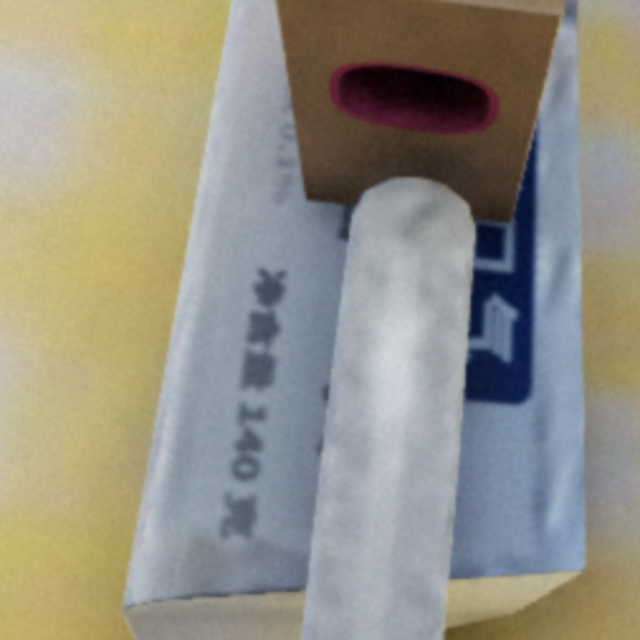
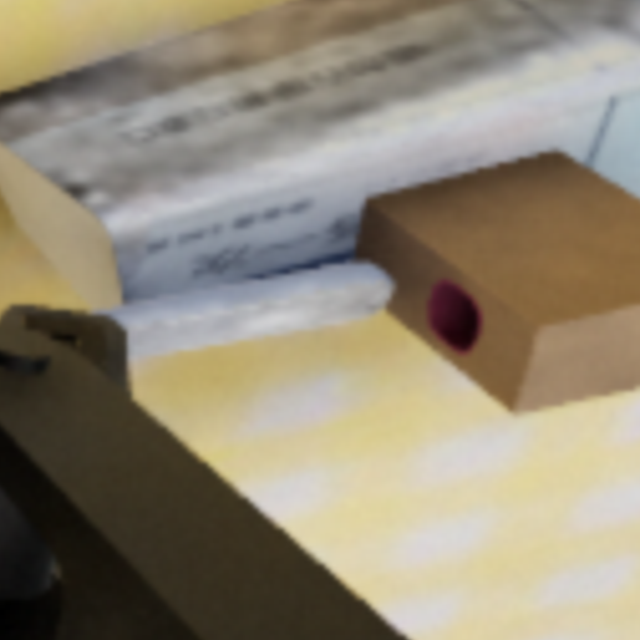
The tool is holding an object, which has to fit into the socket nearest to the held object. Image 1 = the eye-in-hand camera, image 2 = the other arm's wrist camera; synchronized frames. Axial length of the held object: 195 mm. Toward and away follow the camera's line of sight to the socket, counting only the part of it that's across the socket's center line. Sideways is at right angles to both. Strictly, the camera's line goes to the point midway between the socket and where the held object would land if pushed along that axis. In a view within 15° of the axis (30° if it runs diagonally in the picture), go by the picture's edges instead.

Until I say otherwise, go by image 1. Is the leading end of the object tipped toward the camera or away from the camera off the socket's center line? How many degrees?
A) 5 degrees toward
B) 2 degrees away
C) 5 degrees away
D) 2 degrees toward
A
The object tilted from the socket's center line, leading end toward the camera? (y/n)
yes
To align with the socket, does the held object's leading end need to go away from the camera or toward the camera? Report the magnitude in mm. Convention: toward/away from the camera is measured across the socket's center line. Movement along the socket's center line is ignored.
toward, 11.0 mm
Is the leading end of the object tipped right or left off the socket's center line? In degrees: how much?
right, 1 degree
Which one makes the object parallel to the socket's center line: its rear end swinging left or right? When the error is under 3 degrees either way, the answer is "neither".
neither
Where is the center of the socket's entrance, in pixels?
(414, 99)
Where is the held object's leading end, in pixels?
(419, 181)
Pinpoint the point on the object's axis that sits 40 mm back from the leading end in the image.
(375, 525)
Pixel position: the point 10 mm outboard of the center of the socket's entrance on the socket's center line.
(404, 180)
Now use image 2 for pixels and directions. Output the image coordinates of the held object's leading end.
(389, 285)
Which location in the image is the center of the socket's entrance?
(453, 317)
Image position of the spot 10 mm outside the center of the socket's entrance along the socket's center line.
(399, 329)
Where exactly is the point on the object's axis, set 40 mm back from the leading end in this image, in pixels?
(175, 320)
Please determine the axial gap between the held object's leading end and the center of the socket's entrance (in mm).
2.6 mm
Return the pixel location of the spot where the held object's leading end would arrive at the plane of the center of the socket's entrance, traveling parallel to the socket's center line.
(402, 281)
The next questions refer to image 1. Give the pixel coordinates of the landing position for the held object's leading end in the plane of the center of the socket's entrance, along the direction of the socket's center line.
(421, 162)
